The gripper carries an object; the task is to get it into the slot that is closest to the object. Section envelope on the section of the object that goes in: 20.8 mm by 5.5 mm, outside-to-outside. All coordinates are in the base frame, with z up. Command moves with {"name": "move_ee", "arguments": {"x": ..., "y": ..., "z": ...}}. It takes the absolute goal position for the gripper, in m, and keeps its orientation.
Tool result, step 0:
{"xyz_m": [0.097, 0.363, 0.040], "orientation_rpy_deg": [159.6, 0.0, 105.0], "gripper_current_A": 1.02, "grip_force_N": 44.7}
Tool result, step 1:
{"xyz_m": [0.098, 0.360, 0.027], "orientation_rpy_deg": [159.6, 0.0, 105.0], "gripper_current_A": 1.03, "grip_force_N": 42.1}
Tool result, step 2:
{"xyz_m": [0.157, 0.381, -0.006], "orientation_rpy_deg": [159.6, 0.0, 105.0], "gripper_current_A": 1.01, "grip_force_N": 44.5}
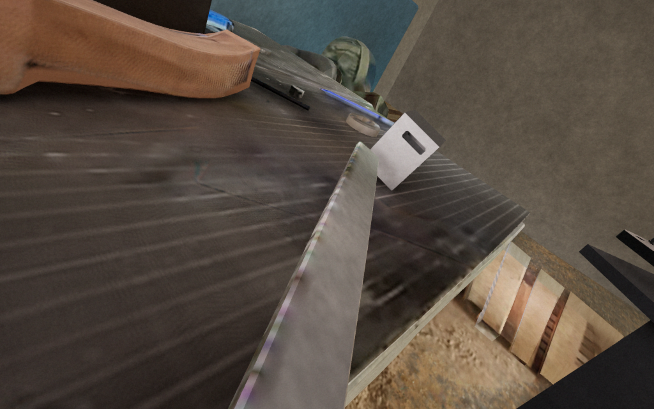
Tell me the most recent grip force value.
44.5 N
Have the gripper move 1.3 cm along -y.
{"name": "move_ee", "arguments": {"x": 0.157, "y": 0.368, "z": -0.006}}
